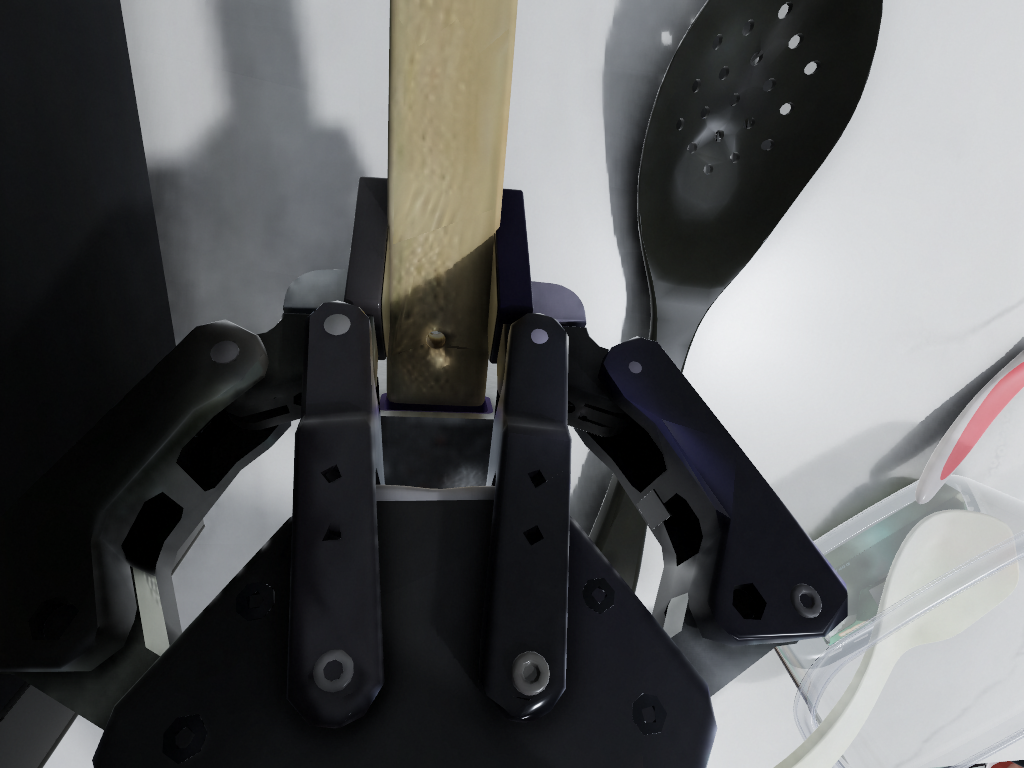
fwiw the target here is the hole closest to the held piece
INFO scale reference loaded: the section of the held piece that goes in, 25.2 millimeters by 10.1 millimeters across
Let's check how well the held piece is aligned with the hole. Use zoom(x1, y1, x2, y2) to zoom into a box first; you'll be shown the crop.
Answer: zoom(120, 0, 670, 550)
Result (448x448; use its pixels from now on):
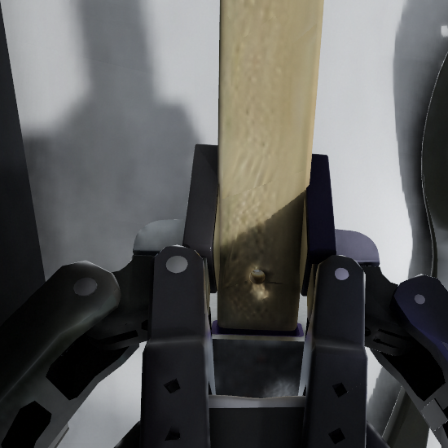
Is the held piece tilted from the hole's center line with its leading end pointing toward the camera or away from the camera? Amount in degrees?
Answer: Away, 8°
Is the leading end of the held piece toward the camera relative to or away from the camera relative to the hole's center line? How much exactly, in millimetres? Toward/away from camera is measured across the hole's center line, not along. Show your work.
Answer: Leading end at (257, 324), hole at (257, 328)
Gap along the axis ≈ 1.2 mm
Pushed straight in, it lands at (257, 327)
Its miss has a component of 0.5 px away from the camera
Scale that way ≈ 1.12 px/mm
Offset = 0.5 / 1.12 = 0.4 mm
Answer: Away, 0.4 mm
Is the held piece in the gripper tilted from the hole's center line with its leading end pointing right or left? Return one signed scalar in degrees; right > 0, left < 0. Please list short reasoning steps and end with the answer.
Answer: Leading end at (257, 324)
50 mm back along its center line: (266, 165)
If it were straight, that would be at (265, 162)
The difference has a component of 0.8 px right
At about 3.58 px/mm, that's 0.8 / 3.58 = 0.2 mm
Its back end leans asin(0.2 / 50) = 0° that way
Answer: 0
